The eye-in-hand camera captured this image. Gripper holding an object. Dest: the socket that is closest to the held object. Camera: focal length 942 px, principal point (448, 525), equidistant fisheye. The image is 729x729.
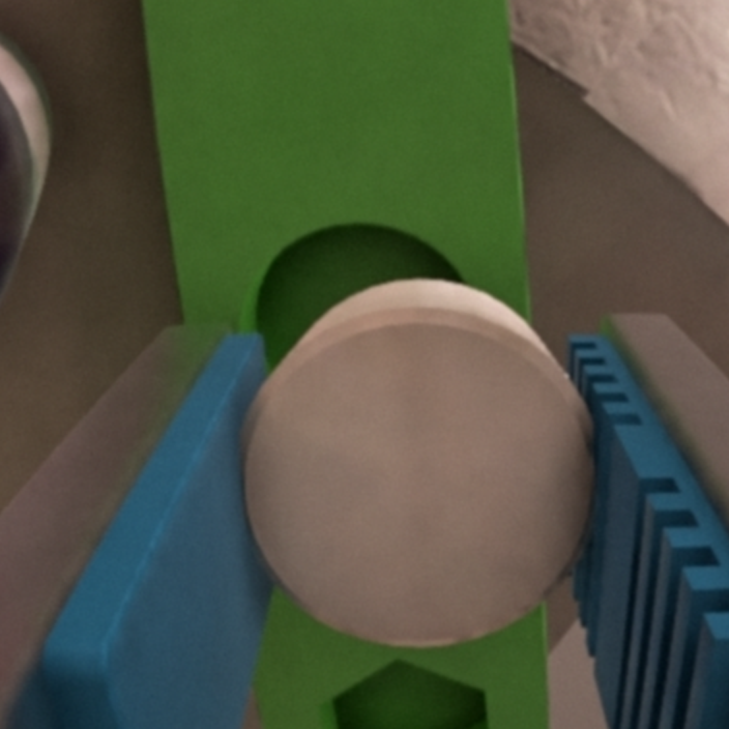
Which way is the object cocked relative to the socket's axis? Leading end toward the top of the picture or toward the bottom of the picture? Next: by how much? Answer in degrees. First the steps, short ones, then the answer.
Leading end at (420, 416)
20 mm back along its center line: (417, 477)
If it were straight, that would be at (422, 495)
The difference has a component of 18.2 px toward the top of the picture
At about 12.27 px/mm, that's 18.2 / 12.27 = 1.5 mm
Its rear end leans asin(1.5 / 20) = 4° that way, so its leading end points toward the bottom of the picture
Final answer: Down, 4°
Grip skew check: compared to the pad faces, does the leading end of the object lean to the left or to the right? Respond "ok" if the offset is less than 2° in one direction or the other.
ok
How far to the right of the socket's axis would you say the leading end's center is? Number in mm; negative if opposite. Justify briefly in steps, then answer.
Leading end at (420, 416), socket at (358, 339)
Gap along the axis ≈ 32.1 mm
Pushed straight in, it lands at (418, 341)
Its miss has a component of 59.7 px to the right
Scale that way ≈ 7.8 px/mm
Offset = 59.7 / 7.8 = 7.7 mm
Final answer: 7.7
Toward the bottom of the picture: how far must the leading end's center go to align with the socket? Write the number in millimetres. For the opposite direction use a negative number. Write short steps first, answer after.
Leading end at (420, 416), socket at (358, 339)
Gap along the axis ≈ 32.1 mm
Pushed straight in, it lands at (418, 341)
Its miss has a component of 3.8 px toward the bottom of the picture
Scale that way ≈ 7.57 px/mm
Offset = 3.8 / 7.57 = 0.5 mm
Final answer: -0.5
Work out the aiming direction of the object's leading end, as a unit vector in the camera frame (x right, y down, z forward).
[-0.02, -0.34, 0.94]
